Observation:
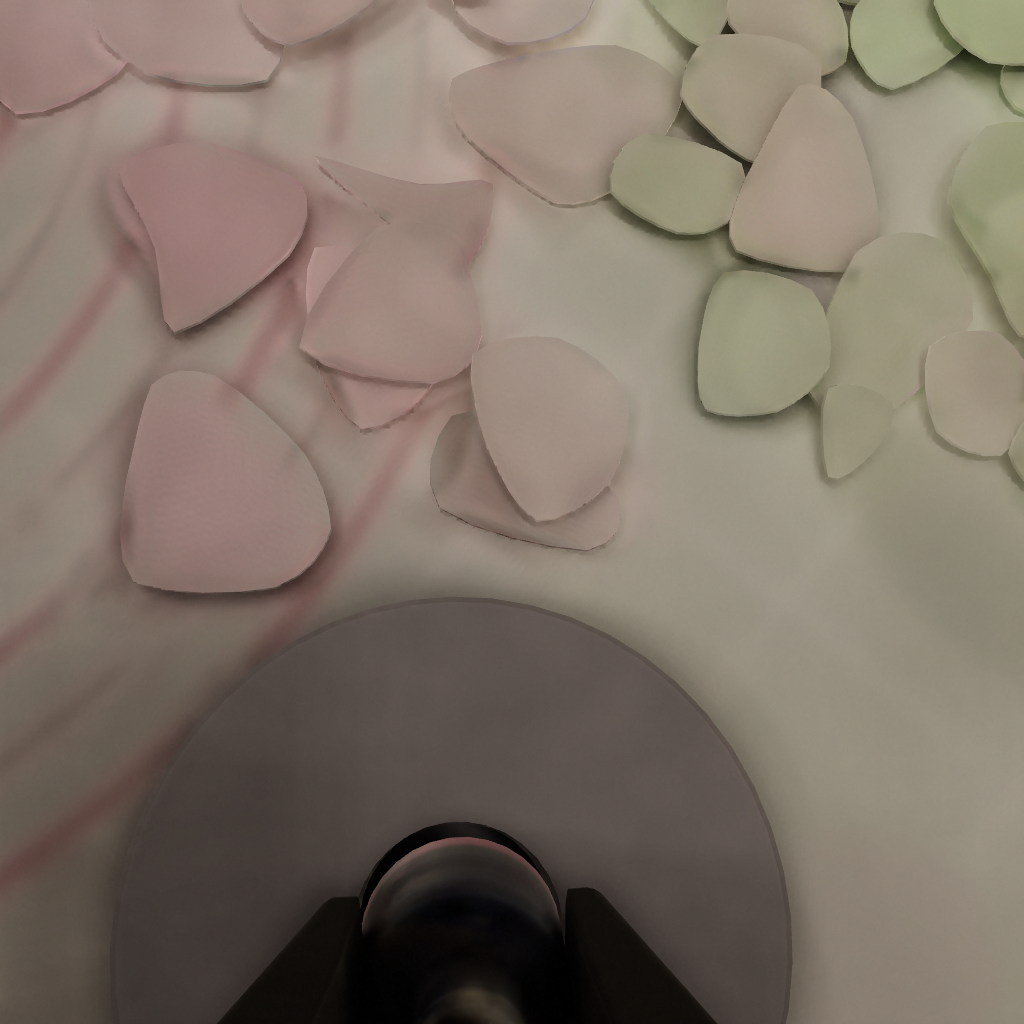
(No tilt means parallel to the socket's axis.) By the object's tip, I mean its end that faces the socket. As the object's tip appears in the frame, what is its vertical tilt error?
Tip tilted up
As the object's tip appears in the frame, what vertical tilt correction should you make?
Tip tilted down
